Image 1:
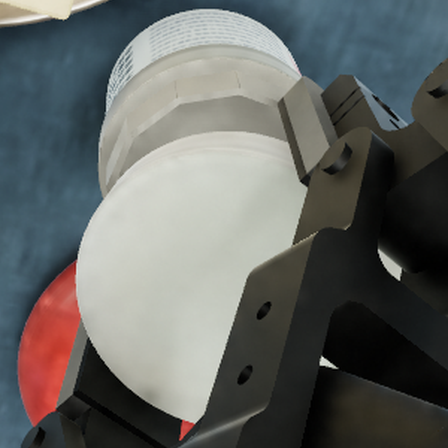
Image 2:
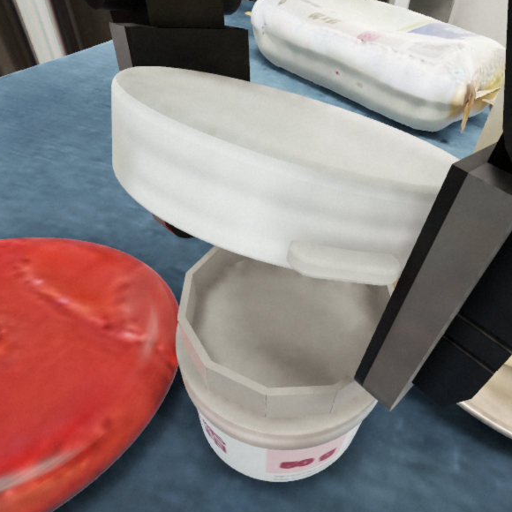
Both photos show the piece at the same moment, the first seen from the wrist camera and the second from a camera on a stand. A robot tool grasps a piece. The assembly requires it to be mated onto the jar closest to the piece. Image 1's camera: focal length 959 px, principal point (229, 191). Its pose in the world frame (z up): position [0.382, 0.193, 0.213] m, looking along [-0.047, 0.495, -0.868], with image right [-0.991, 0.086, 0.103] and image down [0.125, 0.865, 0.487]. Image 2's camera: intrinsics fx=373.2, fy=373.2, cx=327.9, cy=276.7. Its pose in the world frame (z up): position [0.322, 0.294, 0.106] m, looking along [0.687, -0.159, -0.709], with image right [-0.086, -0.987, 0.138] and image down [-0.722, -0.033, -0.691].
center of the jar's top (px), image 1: (222, 195)
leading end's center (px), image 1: (235, 271)
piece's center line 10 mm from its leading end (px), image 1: (226, 297)
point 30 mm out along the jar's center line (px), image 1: (239, 281)
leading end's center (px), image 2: (298, 189)
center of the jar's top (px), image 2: (294, 293)
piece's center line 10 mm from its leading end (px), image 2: (313, 126)
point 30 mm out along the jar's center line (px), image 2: (308, 164)
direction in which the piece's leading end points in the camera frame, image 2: [-0.27, 0.82, 0.49]
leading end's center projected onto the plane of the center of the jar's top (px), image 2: (288, 291)
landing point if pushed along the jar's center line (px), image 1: (221, 201)
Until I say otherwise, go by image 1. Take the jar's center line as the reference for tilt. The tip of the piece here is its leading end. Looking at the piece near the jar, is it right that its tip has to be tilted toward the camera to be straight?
Yes
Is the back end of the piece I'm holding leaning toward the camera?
Yes.
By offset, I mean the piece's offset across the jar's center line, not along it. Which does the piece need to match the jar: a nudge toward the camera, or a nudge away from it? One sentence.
It needs a nudge toward the camera.
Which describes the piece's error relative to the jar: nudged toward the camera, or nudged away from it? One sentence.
It's nudged away from the camera.
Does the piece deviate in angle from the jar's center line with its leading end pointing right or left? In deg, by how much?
right, 13°
